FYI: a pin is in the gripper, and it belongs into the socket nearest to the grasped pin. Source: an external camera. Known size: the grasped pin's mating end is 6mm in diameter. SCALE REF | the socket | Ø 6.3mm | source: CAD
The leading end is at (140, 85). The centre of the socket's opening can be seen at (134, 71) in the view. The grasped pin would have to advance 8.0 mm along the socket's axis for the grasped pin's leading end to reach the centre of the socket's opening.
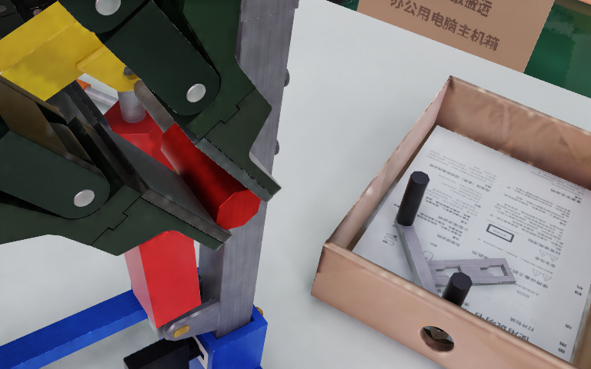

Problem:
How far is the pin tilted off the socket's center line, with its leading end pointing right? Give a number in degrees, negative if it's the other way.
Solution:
1
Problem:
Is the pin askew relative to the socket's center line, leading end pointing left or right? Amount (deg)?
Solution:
right, 1°
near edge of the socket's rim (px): (129, 64)
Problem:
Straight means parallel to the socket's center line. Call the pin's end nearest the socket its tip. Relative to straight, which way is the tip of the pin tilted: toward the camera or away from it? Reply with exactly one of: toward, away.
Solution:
away
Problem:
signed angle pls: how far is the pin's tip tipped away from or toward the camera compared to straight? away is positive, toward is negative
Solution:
+4°
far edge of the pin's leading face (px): (145, 91)
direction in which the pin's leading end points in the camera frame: [-0.55, -0.61, 0.57]
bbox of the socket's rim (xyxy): [124, 61, 144, 80]
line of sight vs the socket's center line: 43°
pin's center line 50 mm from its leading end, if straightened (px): (233, 199)
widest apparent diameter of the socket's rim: 22 px
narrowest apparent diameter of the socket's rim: 17 px
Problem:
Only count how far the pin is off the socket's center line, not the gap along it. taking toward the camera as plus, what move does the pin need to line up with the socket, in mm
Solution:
-2 mm
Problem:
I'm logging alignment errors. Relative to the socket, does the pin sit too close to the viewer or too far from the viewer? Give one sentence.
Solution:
It sits too close to the viewer.
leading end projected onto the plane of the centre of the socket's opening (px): (128, 70)
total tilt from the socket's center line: 4°
